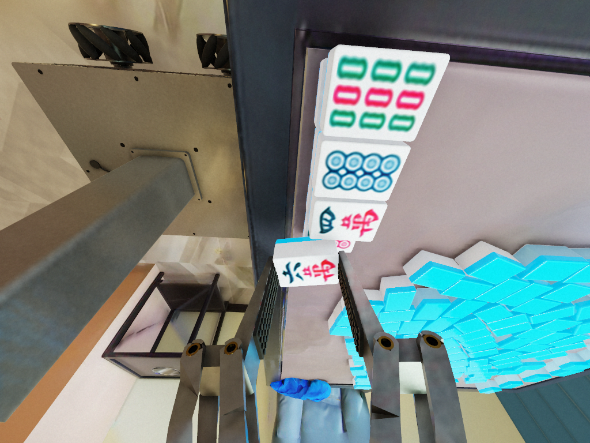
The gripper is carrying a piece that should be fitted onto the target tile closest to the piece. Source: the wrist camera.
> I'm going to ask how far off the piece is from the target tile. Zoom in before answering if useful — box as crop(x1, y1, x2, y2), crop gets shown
crop(180, 160, 390, 370)
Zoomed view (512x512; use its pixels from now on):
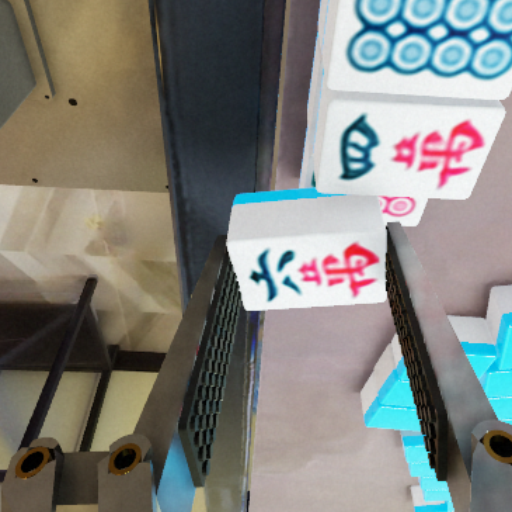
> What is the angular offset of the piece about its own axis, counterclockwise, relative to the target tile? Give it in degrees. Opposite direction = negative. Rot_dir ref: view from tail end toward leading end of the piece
12
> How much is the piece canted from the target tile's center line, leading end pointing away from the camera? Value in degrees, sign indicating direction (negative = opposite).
4
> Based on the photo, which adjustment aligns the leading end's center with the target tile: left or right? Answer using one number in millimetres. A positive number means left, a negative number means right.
-24
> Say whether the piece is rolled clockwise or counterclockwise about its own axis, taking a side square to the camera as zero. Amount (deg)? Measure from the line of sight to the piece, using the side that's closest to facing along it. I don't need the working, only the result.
4 deg counterclockwise
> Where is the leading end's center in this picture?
[307, 221]
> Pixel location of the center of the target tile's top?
[367, 193]
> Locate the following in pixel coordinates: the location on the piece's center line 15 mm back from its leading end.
[309, 251]
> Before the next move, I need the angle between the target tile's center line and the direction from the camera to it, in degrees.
45
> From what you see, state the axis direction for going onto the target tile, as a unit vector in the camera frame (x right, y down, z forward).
[0.01, -0.62, 0.78]
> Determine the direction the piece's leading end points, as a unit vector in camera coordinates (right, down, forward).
[0.02, -0.57, 0.82]
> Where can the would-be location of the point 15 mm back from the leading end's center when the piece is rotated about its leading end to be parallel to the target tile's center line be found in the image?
[309, 253]
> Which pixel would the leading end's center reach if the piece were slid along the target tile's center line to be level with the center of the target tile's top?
[306, 195]
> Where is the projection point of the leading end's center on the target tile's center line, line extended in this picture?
[372, 220]
